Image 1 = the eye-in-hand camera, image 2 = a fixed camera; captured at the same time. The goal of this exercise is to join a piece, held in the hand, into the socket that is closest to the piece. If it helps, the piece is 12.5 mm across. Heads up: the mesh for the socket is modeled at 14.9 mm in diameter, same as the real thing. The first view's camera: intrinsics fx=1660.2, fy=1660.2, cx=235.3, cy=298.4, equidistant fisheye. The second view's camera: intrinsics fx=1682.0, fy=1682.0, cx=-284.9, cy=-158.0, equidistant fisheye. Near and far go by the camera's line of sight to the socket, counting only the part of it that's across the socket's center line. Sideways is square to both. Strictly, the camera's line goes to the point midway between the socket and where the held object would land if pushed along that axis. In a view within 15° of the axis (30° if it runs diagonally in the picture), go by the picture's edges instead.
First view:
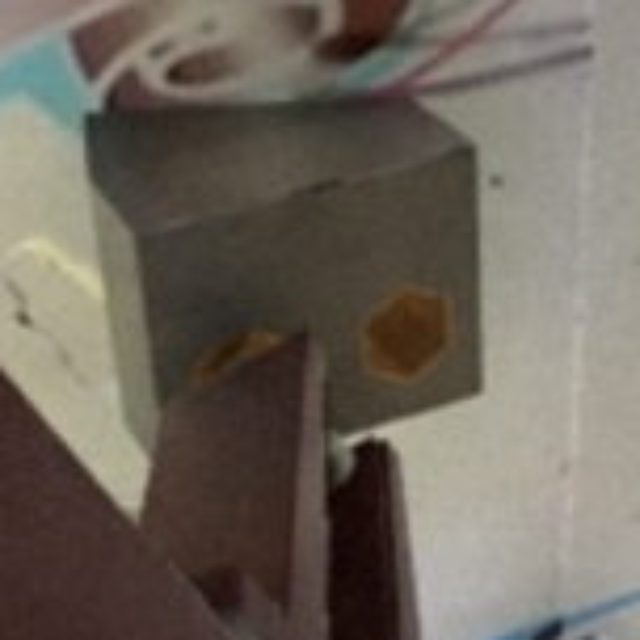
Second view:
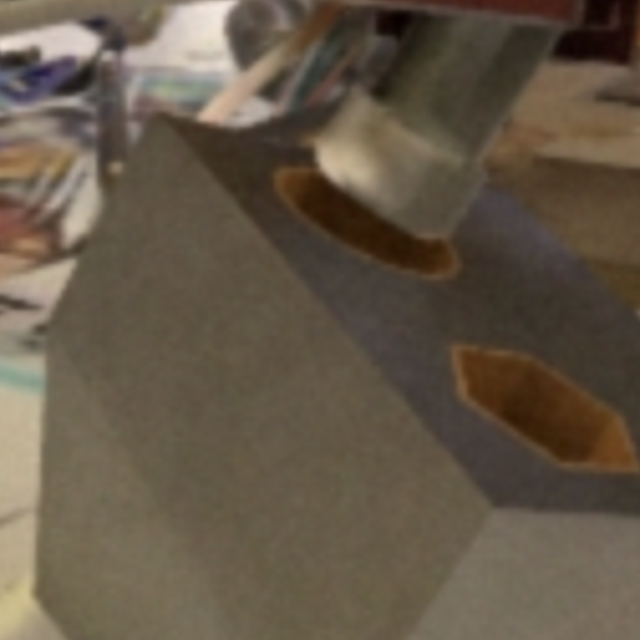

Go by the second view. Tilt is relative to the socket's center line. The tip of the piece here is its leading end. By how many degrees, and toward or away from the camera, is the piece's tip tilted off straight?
9 degrees, toward the camera.
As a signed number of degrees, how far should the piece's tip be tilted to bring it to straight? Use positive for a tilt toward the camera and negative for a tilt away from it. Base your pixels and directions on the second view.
-9°
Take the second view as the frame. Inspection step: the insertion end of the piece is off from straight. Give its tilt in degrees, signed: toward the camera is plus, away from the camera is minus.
9°
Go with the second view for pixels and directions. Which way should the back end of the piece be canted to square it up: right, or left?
It should be canted left.
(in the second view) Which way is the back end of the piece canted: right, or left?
It's canted right.
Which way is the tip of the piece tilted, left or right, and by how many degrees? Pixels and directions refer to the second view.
Left, 6 degrees
